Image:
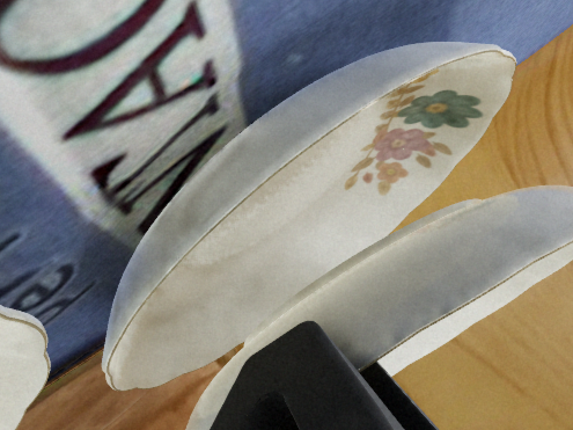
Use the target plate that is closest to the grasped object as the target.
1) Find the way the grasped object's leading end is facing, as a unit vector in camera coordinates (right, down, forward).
[-0.51, -0.81, 0.29]

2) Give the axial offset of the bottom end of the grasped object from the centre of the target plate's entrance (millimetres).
14.0 mm

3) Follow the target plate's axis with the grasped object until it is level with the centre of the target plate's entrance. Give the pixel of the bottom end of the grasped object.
(328, 229)

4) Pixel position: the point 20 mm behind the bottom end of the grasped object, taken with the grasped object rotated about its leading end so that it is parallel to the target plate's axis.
(423, 347)

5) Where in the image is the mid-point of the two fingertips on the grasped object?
(300, 349)

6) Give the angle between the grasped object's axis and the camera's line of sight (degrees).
82 degrees

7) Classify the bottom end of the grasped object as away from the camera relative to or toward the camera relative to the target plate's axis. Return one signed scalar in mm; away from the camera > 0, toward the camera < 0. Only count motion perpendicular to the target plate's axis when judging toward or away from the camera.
0.7

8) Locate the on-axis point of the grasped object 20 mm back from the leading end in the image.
(413, 354)

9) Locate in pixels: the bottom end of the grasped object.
(366, 276)

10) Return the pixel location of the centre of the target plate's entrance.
(327, 229)
